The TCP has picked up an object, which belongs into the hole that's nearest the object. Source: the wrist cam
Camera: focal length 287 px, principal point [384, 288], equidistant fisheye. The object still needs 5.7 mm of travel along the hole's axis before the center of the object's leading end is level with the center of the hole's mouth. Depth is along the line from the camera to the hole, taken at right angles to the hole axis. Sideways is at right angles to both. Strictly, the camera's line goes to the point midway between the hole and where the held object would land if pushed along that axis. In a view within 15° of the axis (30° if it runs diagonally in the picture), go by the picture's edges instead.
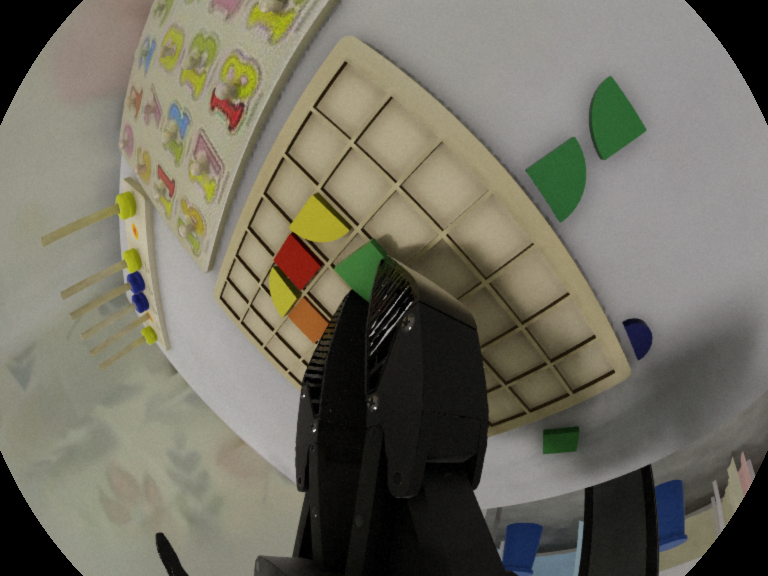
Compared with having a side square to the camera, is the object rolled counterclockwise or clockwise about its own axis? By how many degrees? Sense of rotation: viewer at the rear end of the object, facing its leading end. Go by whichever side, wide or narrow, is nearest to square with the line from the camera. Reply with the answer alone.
clockwise, 25°

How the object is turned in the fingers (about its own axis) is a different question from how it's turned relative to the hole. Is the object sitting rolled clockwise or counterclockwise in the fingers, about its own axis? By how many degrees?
clockwise, 10°

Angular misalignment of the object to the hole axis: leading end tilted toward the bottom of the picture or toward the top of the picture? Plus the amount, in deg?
up, 11°

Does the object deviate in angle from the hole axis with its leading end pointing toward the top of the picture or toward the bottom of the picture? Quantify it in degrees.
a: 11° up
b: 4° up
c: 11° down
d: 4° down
a

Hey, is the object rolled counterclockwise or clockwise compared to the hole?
clockwise

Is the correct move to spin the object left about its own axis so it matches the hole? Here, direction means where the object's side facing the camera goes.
yes

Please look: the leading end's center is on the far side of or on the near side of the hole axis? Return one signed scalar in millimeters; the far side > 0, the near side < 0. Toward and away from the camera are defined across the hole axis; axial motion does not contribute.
-8

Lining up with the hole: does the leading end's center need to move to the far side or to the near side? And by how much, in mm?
far side, 8 mm

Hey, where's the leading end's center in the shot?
[372, 271]

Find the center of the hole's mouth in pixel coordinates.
[361, 268]

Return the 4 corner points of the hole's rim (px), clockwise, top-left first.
[357, 232], [396, 272], [364, 301], [329, 265]

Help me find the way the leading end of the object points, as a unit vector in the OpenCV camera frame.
[0.25, -0.59, 0.77]

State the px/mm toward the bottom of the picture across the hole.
1.9

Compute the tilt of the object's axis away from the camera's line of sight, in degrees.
38°

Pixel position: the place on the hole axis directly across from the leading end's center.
[356, 272]

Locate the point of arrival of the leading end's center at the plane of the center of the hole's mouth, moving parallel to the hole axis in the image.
[376, 266]
